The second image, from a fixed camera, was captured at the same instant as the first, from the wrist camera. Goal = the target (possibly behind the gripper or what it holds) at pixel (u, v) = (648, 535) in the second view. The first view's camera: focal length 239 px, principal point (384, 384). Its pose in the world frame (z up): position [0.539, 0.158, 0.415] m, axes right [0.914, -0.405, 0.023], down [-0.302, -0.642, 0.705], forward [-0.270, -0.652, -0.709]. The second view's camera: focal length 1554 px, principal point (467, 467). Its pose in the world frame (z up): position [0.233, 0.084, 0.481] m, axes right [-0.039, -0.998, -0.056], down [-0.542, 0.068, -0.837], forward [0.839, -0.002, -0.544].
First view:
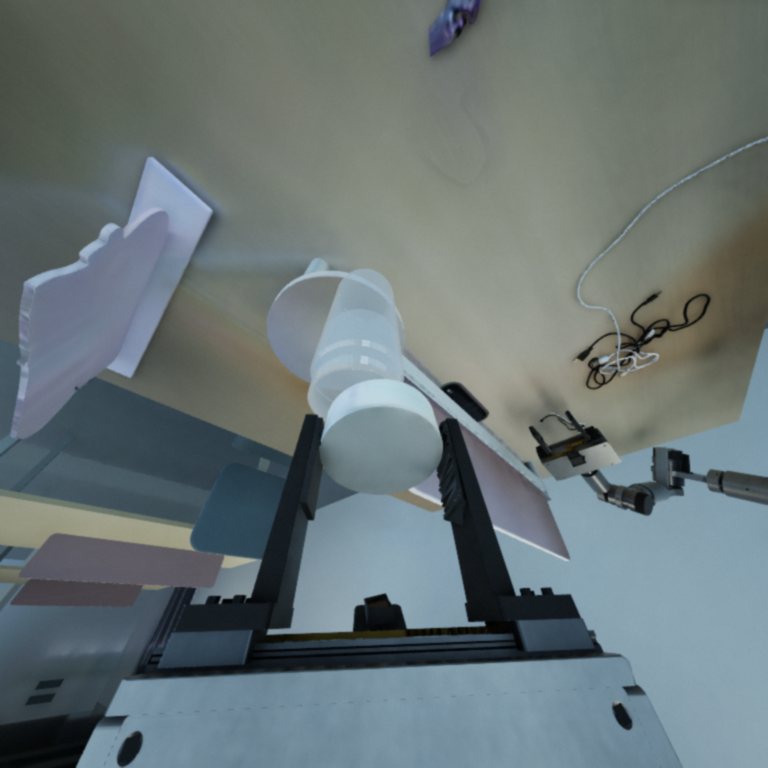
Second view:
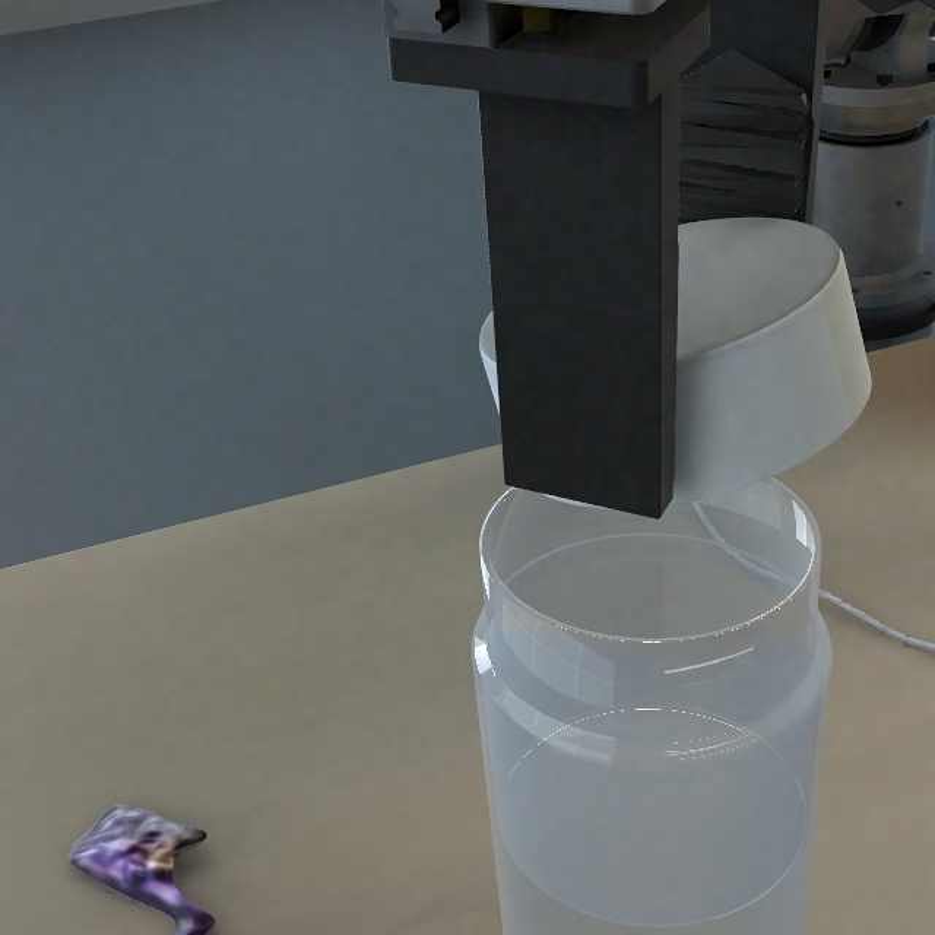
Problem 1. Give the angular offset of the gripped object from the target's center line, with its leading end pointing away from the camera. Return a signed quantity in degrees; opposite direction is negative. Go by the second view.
-5

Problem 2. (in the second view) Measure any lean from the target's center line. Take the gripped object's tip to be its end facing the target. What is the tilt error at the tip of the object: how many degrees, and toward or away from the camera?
5° toward the camera
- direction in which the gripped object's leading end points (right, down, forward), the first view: [-0.04, -0.50, 0.86]
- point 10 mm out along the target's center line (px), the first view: (354, 414)
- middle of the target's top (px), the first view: (355, 402)
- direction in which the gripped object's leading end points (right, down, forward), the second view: [0.28, 0.86, 0.43]
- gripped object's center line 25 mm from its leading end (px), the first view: (382, 454)
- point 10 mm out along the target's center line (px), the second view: (648, 491)
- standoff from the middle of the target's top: 17 mm
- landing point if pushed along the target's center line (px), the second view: (686, 489)

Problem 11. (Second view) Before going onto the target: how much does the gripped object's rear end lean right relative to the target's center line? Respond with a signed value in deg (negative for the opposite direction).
-14

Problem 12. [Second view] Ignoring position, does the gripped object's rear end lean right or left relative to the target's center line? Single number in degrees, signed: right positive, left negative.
-14
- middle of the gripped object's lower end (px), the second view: (688, 415)
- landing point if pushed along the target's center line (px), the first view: (380, 405)

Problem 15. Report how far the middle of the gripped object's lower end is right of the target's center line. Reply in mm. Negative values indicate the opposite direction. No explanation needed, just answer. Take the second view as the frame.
7

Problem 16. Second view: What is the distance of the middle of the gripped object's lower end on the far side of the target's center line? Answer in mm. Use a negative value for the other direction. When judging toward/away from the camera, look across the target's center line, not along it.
16
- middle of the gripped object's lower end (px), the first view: (380, 425)
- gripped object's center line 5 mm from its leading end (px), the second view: (682, 392)
